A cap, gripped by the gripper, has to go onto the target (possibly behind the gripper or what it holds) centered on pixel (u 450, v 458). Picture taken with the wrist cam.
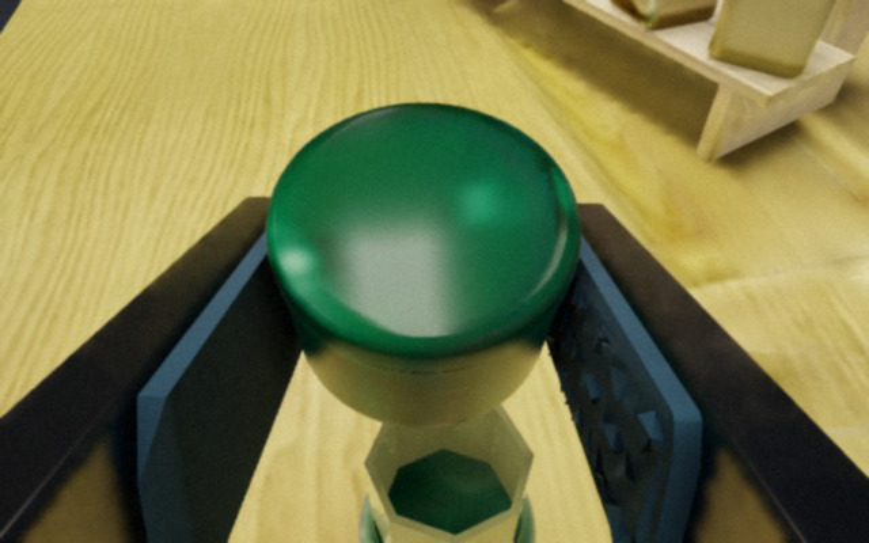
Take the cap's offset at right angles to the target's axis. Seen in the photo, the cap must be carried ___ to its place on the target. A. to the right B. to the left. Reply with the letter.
A
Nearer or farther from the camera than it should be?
farther
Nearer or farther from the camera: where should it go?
nearer
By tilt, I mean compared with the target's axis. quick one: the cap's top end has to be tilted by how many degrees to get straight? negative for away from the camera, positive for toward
-12°
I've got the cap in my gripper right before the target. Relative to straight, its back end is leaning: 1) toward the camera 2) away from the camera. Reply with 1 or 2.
1
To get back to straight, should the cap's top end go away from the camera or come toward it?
Away
